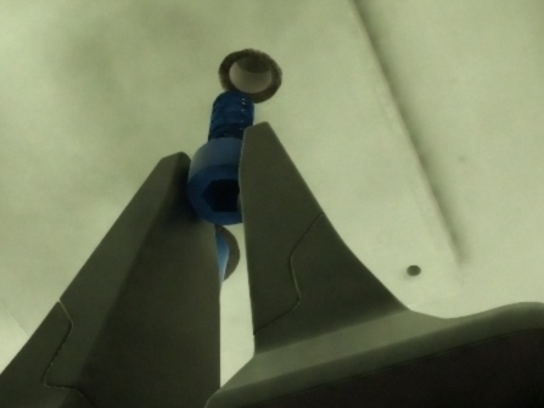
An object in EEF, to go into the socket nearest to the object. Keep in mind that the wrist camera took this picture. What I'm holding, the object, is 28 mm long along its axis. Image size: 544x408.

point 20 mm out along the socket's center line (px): (238, 127)
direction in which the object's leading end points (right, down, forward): [-0.01, -0.51, 0.86]
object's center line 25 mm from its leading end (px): (225, 185)
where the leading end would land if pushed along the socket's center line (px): (241, 75)
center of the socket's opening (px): (250, 76)

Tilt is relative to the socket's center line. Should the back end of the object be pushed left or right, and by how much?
Left, 4.4°
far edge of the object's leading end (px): (229, 124)
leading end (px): (233, 107)
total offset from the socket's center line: 2 mm
